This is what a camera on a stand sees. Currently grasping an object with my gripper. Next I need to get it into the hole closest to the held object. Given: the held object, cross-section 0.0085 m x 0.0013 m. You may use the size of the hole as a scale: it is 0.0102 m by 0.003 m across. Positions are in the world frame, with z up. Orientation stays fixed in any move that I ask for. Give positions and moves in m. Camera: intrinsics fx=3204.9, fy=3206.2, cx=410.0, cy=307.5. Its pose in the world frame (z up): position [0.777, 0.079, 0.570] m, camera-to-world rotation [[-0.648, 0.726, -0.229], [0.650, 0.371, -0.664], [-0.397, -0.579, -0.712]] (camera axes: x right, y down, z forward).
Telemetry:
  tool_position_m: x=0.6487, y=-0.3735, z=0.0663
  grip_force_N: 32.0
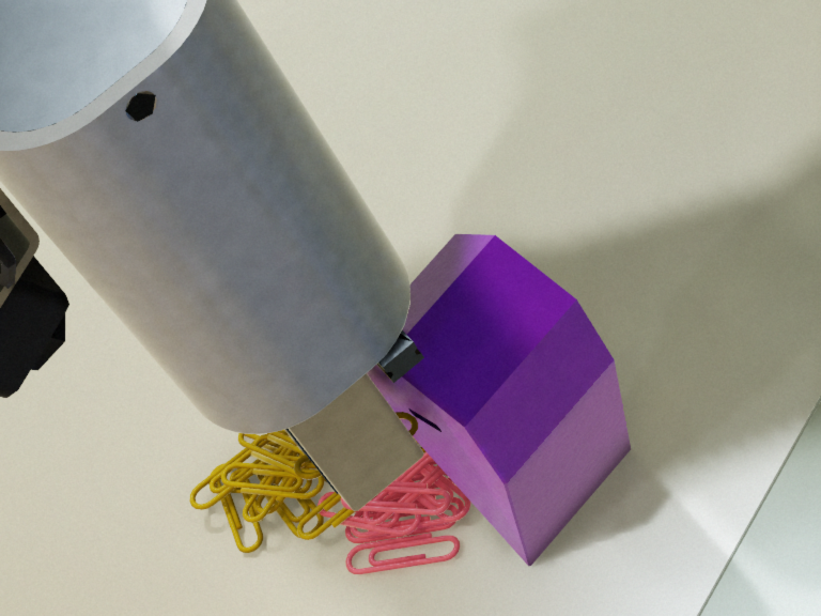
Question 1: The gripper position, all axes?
x=0.6487, y=-0.3735, z=0.0663

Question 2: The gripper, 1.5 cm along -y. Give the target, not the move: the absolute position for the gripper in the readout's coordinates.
x=0.6487, y=-0.3885, z=0.0663

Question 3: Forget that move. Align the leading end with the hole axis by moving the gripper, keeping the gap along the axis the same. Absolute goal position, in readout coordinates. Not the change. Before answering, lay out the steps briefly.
Now at x=0.6487, y=-0.3735, z=0.0663
Move by x=0.0000, y=0.0007, z=-0.0019
x: 0.6487 + 0.0000 = 0.6487
y: -0.3735 + 0.0007 = -0.3728
z: 0.0663 - 0.0019 = 0.0644
=> x=0.6487, y=-0.3728, z=0.0644
